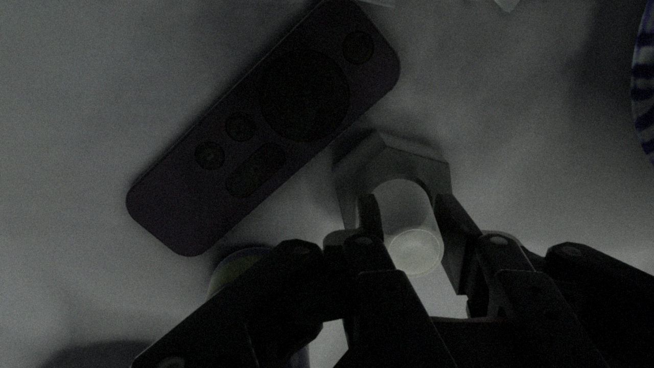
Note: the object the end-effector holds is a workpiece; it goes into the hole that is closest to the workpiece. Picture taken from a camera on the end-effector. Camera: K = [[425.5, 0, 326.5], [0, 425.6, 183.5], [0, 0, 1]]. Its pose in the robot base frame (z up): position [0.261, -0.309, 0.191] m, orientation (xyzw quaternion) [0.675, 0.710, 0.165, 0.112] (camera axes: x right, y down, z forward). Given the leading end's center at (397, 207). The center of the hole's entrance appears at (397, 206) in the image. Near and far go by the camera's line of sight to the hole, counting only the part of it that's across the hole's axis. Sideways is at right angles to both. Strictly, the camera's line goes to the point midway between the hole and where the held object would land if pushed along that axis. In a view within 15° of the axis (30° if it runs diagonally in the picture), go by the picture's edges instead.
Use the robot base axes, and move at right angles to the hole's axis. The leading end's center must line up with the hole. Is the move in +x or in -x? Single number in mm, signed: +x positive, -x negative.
1.7
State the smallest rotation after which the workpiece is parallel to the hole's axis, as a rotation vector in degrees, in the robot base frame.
[-4, -1, 0]
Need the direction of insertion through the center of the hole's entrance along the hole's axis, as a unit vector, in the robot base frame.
[0.00, 0.00, -1.00]
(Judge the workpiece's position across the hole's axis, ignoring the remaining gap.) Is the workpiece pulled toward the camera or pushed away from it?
pulled
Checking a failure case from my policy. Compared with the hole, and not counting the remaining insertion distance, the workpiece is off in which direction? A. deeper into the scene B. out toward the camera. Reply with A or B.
B
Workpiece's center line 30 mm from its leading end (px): (410, 245)
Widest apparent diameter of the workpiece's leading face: 64 px
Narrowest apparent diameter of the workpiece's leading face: 56 px
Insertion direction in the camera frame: [-0.06, -0.39, 0.92]
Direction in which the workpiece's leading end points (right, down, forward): [0.00, -0.39, 0.92]
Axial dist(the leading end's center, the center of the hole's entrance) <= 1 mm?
No
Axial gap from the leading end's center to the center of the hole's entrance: 4.7 mm
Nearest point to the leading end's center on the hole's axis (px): (400, 211)
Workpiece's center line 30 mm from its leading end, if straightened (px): (415, 244)
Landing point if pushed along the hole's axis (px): (395, 203)
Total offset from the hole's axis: 2.1 mm
